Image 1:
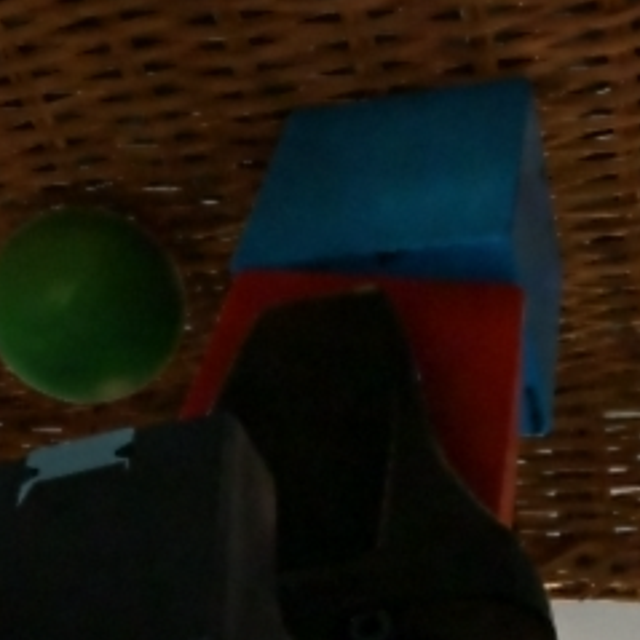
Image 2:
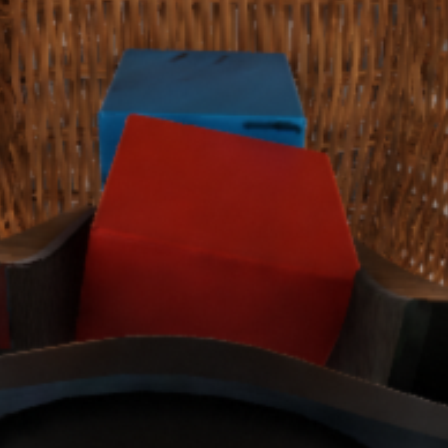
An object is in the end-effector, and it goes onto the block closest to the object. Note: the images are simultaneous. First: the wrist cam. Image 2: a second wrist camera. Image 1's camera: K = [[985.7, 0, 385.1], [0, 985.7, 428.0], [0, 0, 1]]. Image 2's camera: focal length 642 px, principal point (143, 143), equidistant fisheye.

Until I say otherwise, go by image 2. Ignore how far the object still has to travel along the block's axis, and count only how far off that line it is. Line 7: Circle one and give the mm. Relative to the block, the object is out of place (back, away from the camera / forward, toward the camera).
Back, away from the camera, 2.4 mm

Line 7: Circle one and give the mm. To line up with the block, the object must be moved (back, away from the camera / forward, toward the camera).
Forward, toward the camera, 2.4 mm

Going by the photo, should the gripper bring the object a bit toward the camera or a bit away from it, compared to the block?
A bit toward the camera, 2.4 mm.

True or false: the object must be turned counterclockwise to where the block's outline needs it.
True

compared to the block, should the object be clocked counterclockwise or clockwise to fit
counterclockwise

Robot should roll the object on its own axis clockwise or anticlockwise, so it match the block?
anticlockwise

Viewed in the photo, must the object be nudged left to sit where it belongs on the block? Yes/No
Yes

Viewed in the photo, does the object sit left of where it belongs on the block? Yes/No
No

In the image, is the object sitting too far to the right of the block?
Yes
